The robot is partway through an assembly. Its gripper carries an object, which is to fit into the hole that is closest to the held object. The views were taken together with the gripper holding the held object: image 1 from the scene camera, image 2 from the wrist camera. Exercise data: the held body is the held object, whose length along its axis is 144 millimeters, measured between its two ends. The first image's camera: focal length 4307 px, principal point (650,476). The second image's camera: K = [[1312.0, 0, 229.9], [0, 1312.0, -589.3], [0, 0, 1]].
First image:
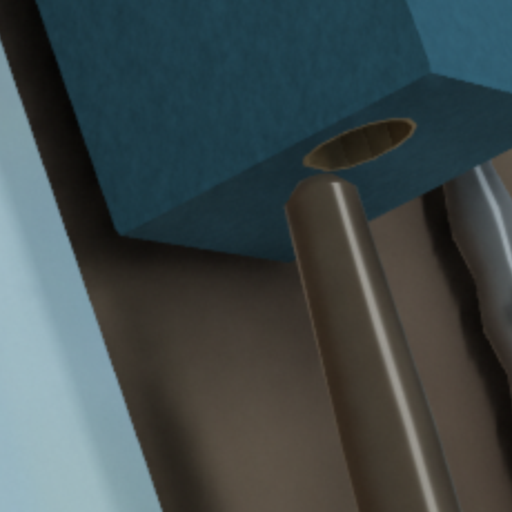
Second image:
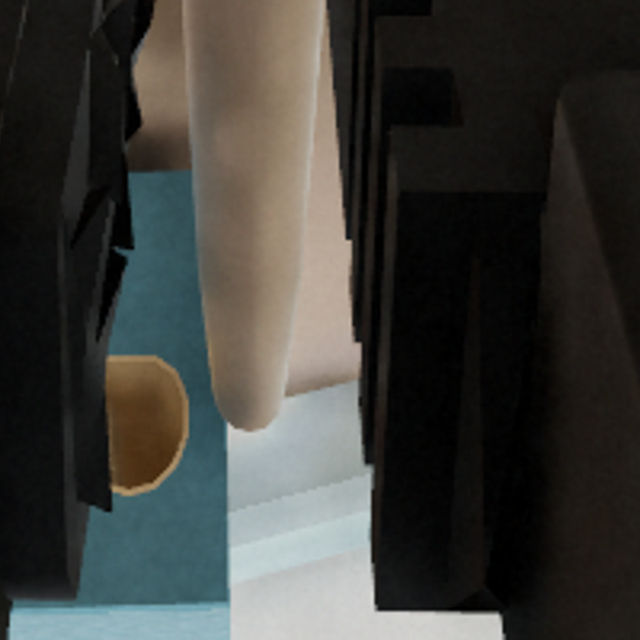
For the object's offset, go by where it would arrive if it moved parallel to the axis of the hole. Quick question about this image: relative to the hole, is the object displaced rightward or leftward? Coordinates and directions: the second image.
It's displaced rightward.
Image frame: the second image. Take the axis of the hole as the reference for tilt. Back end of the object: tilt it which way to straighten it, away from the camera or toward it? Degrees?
Toward the camera, 4.5°
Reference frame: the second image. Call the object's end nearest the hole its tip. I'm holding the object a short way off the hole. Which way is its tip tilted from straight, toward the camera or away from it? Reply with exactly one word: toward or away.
toward
